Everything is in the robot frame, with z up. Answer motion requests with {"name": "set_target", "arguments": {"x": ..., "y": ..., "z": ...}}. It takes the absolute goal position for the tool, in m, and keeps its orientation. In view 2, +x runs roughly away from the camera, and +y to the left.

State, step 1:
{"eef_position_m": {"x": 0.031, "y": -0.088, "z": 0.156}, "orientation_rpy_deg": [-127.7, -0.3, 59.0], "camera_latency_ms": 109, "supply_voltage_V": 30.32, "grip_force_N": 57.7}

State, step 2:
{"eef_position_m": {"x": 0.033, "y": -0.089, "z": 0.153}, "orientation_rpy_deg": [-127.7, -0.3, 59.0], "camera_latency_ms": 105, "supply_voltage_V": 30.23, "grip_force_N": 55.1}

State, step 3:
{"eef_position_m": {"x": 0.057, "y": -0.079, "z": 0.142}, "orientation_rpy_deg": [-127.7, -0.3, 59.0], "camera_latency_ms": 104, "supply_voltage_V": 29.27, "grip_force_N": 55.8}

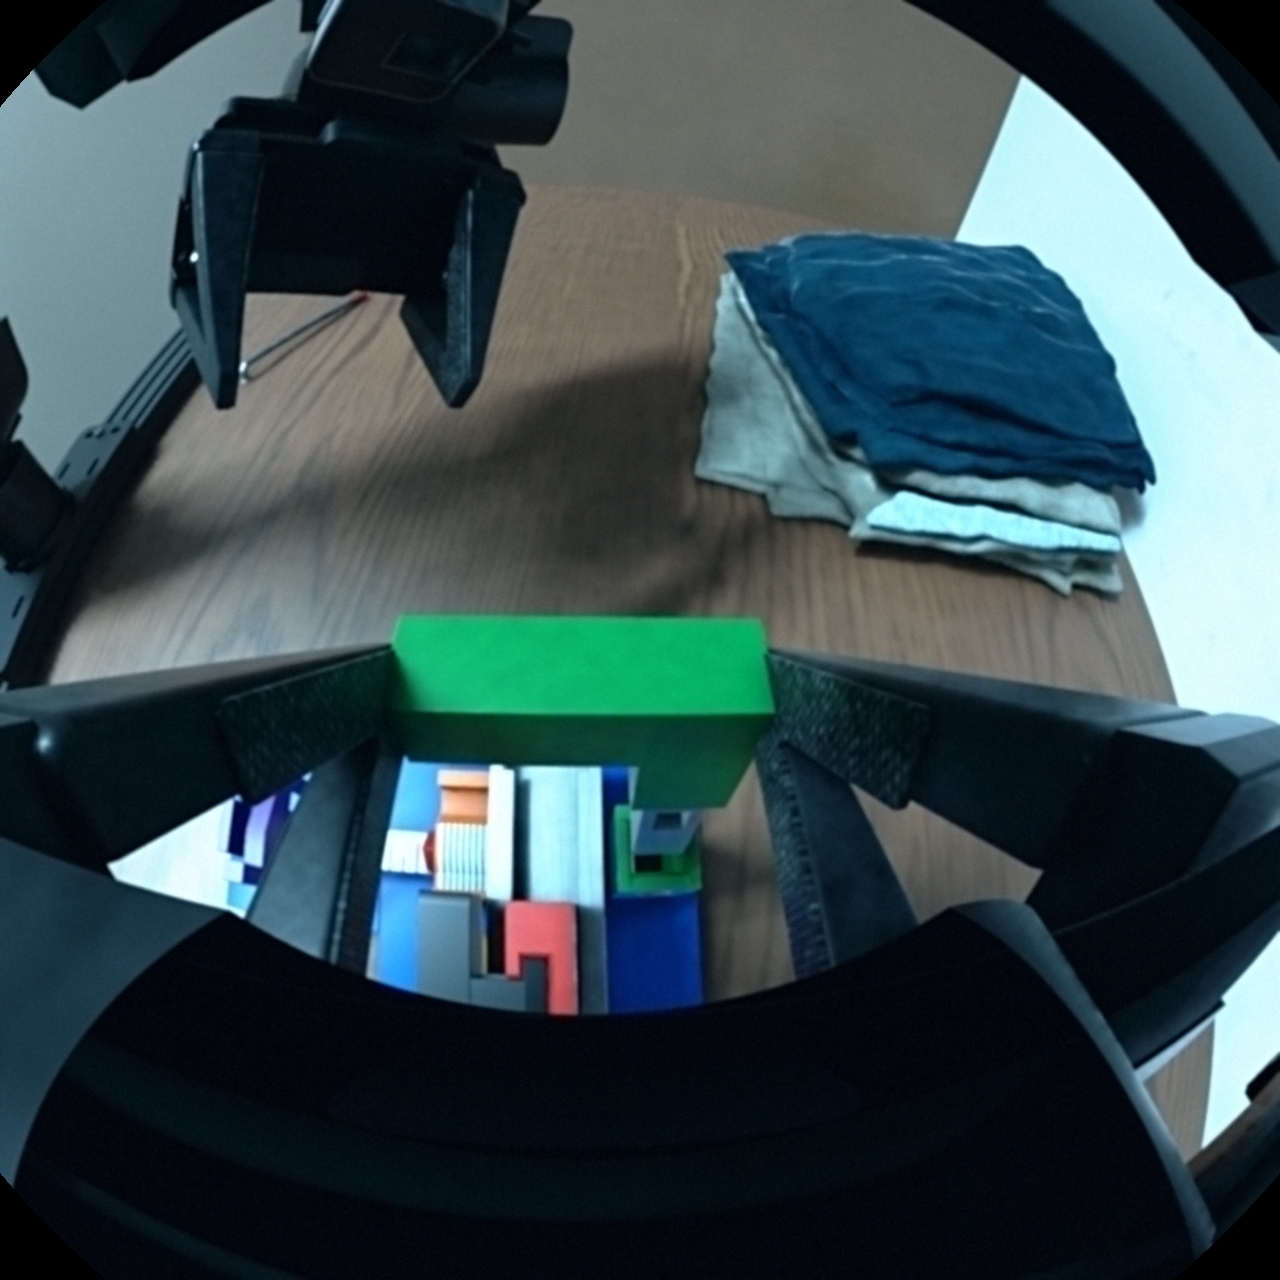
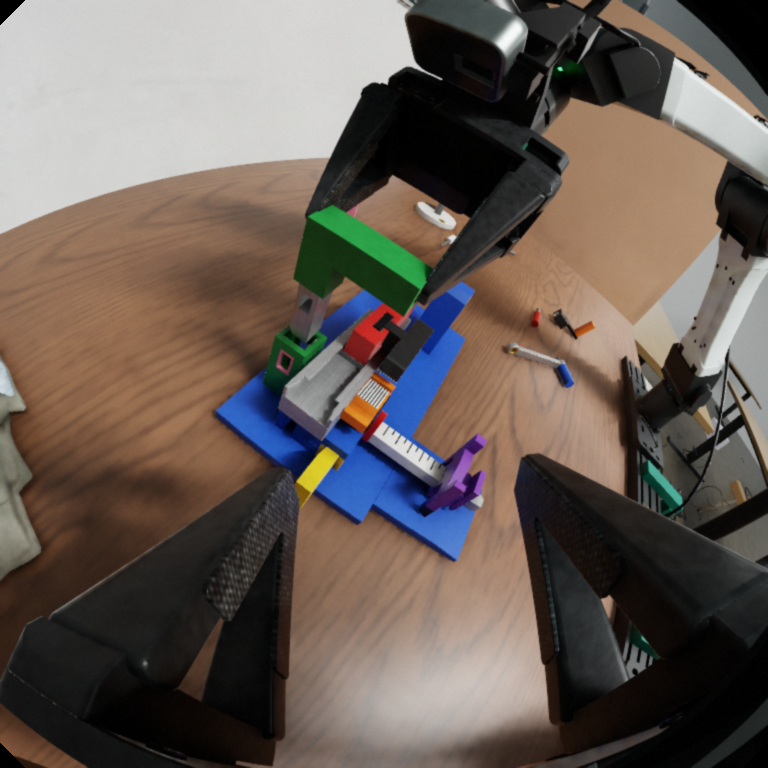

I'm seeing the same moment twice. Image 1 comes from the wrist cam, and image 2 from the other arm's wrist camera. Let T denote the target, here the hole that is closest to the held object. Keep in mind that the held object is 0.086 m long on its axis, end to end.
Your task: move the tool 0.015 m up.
{"name": "set_target", "arguments": {"x": 0.057, "y": -0.079, "z": 0.157}}
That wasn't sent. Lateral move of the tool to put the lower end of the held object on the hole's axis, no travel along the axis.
{"name": "set_target", "arguments": {"x": 0.060, "y": -0.079, "z": 0.142}}
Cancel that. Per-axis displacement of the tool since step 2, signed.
{"x": 0.024, "y": 0.010, "z": -0.011}
